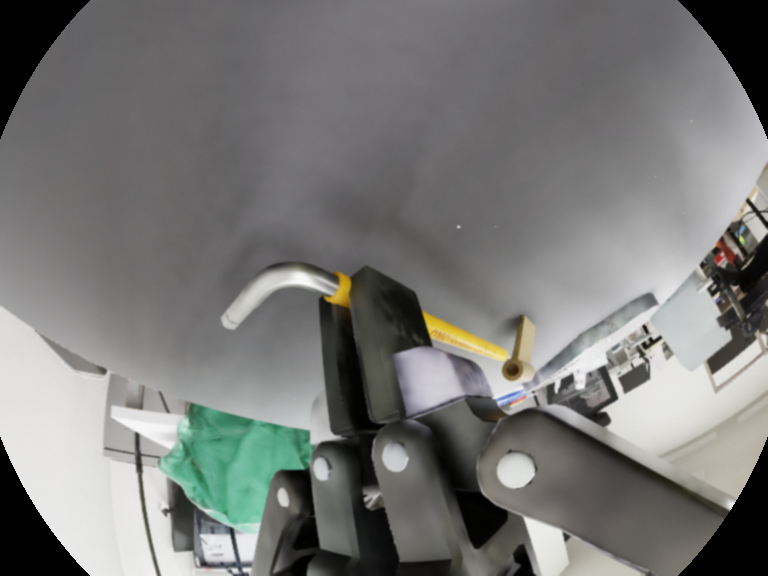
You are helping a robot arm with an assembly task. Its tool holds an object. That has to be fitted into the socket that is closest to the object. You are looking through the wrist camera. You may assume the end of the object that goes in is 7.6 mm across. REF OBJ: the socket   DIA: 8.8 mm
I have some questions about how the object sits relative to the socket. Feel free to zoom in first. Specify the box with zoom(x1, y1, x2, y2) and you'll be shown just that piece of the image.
zoom(440, 300, 540, 400)
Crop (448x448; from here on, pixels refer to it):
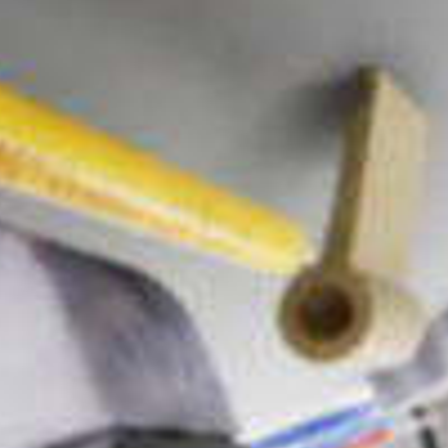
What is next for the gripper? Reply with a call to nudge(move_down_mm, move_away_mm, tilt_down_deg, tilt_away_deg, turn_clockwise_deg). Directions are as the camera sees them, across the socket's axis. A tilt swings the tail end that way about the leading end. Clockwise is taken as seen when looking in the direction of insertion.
nudge(7.2, -3.2, 0, 0, 0)
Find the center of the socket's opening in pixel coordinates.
[324, 312]
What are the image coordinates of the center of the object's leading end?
[304, 255]
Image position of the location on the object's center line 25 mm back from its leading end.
[248, 234]
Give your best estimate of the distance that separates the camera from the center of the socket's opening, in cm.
19.5 cm
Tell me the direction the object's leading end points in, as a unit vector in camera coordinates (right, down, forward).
[0.65, 0.31, 0.69]
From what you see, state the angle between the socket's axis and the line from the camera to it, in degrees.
16
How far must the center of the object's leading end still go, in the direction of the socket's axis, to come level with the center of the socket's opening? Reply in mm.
8.3 mm
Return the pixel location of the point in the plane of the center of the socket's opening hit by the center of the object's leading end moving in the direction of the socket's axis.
[319, 260]
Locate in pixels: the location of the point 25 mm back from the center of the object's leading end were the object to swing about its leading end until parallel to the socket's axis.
[247, 235]
